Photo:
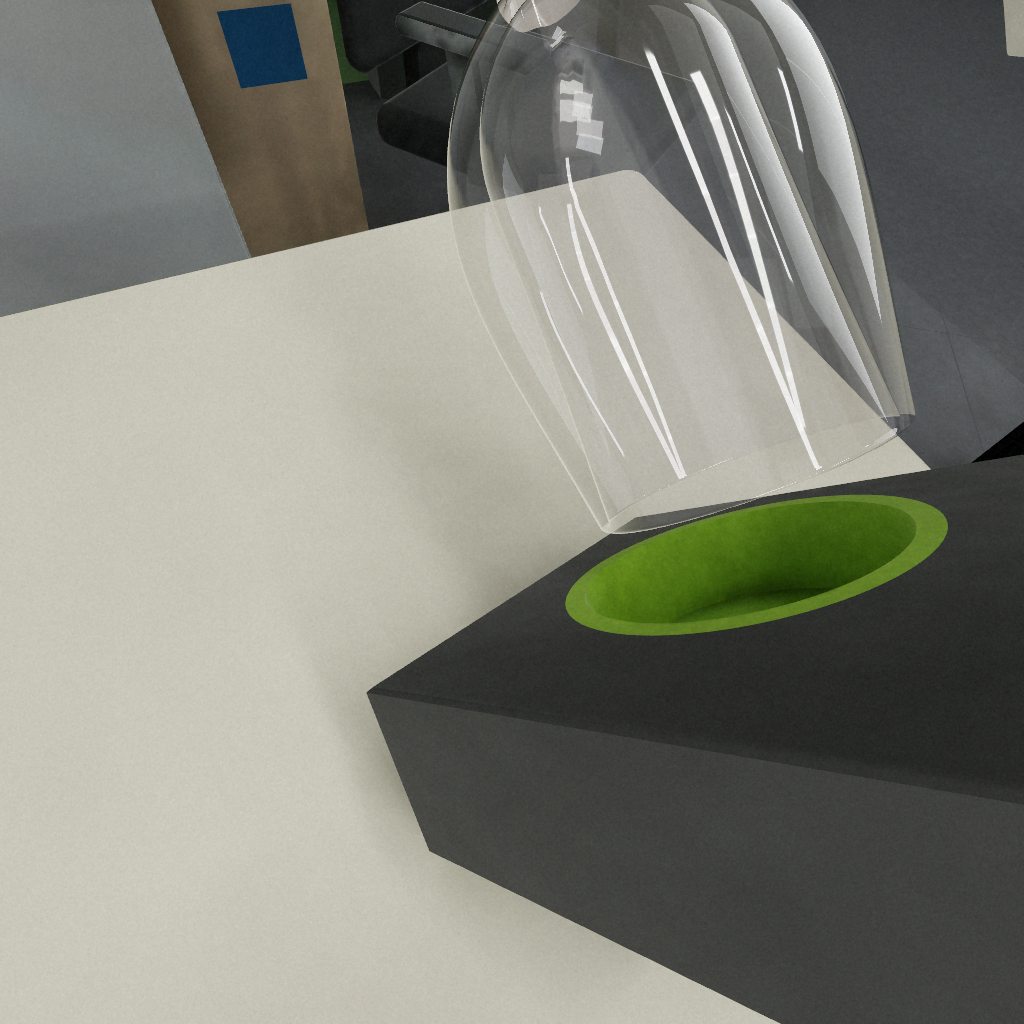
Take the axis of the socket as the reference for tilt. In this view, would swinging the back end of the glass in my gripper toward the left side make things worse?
Yes
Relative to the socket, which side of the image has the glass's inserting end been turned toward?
Right
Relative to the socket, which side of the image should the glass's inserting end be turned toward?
Left
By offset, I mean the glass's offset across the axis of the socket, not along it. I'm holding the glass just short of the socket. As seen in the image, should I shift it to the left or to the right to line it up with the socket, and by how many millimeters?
To the left, 6.0 mm
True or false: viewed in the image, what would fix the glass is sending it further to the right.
False
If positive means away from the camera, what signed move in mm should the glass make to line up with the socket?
+5.5 mm
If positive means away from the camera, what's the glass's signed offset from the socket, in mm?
-5.5 mm
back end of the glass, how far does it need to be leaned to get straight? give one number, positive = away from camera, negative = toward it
-2°
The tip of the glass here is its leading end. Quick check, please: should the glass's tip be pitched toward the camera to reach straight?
No
